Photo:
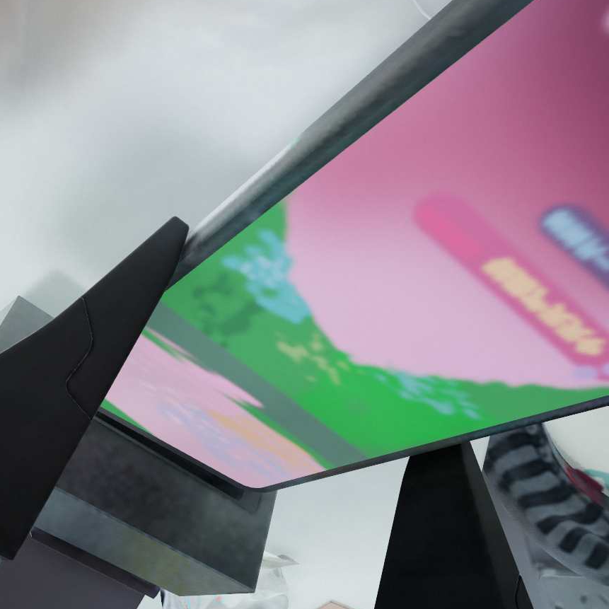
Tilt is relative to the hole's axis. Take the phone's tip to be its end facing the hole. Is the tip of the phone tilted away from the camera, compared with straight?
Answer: Yes

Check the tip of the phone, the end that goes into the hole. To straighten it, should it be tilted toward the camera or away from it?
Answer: Toward the camera

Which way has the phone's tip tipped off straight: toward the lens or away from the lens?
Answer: Away from the lens, by 4°.

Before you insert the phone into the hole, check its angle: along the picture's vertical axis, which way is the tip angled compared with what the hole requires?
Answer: Down

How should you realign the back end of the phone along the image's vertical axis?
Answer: Tilt it down

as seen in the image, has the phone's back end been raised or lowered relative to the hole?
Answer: it's been raised.
